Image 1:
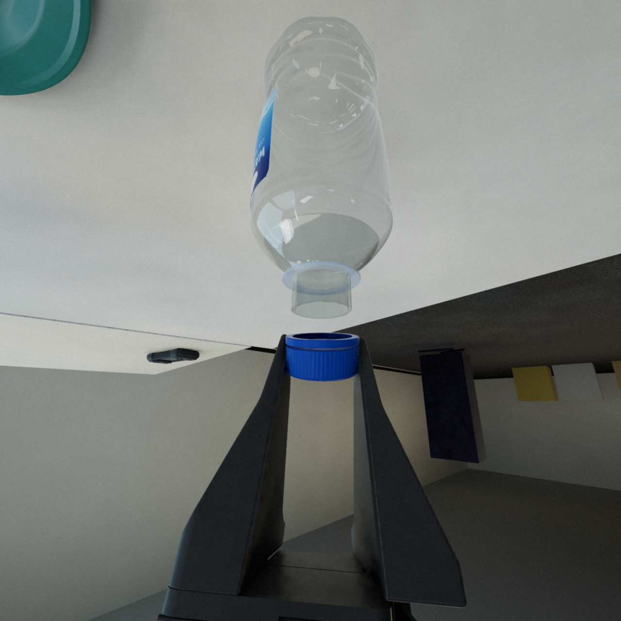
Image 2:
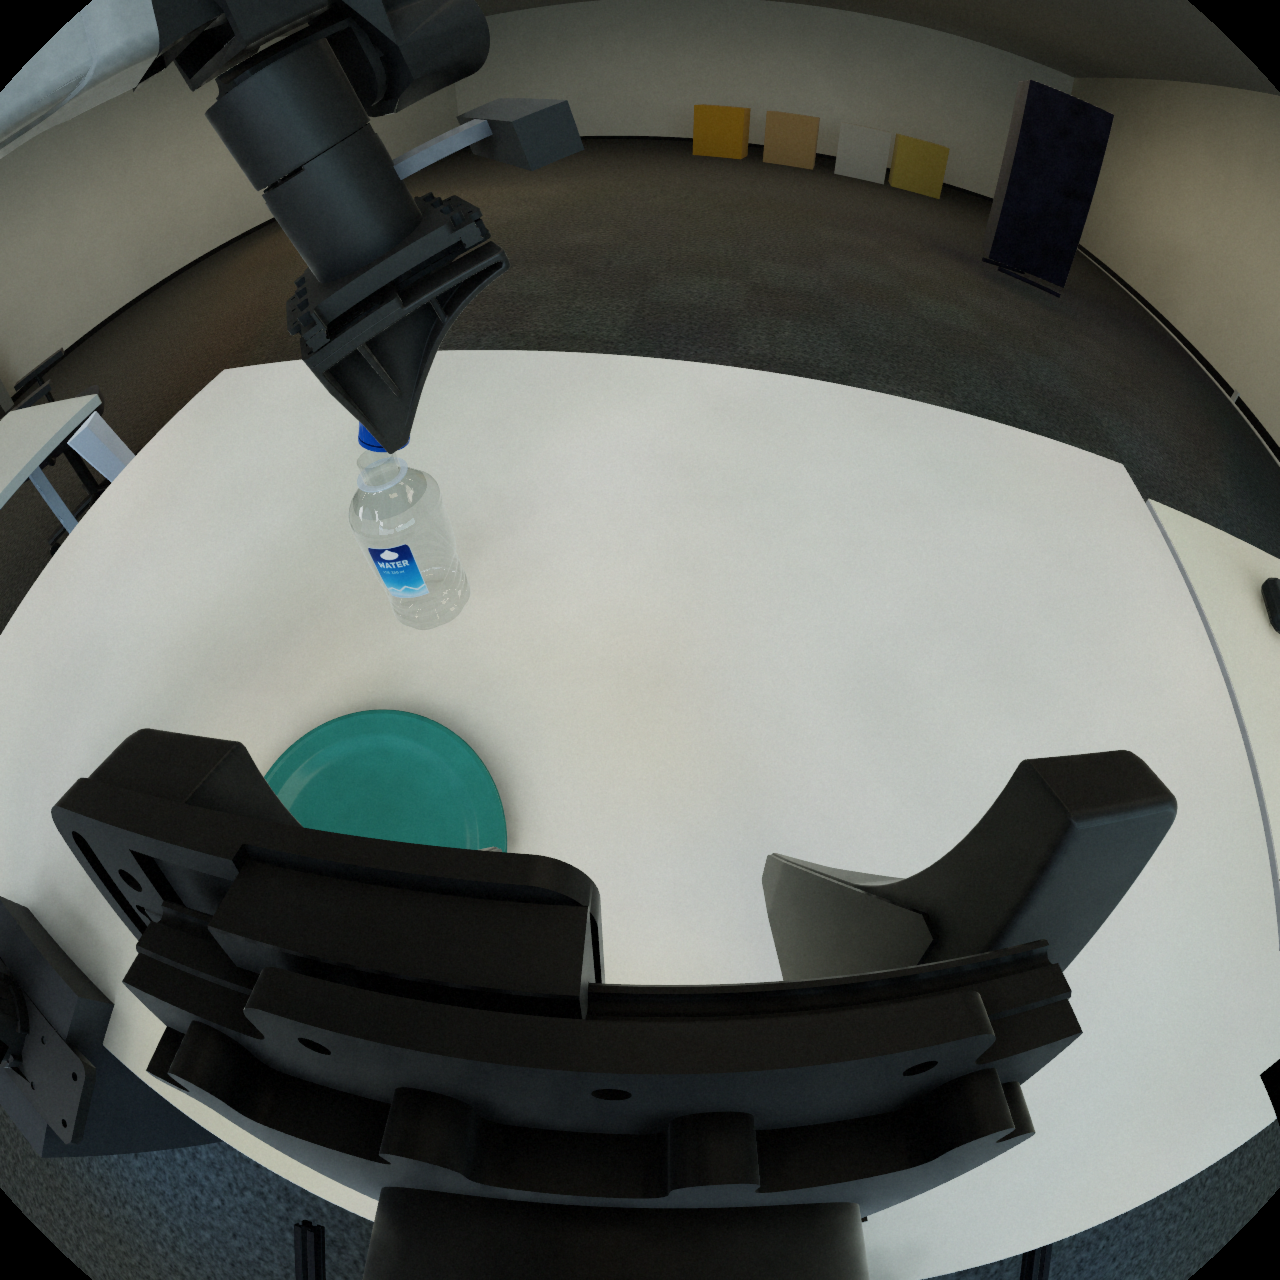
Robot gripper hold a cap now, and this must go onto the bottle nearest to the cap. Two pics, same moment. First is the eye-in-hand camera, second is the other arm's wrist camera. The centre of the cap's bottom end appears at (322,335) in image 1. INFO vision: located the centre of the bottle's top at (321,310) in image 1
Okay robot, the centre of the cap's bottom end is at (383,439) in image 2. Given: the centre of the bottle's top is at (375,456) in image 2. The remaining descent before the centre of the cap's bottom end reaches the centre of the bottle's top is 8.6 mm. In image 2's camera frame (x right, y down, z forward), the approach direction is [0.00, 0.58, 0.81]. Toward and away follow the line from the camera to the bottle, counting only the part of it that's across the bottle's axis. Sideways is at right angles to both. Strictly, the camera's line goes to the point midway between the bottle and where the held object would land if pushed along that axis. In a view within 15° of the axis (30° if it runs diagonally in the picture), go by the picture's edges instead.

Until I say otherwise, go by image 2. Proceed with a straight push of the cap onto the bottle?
Not yet. Swing the cap's back end 19.2° left, pivoting on its leading end. Move the cap 8 mm left. Then guide it straight on.
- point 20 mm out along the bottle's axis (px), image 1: (321,361)
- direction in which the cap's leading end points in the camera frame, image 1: [0.00, -1.00, -0.02]
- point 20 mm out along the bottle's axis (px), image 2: (365,428)
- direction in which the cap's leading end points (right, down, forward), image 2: [-0.29, 0.67, 0.68]
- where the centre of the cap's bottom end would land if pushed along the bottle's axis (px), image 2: (388,451)
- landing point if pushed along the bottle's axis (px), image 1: (322,316)

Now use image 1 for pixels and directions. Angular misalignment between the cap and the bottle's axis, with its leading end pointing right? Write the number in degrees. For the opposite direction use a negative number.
+0.3
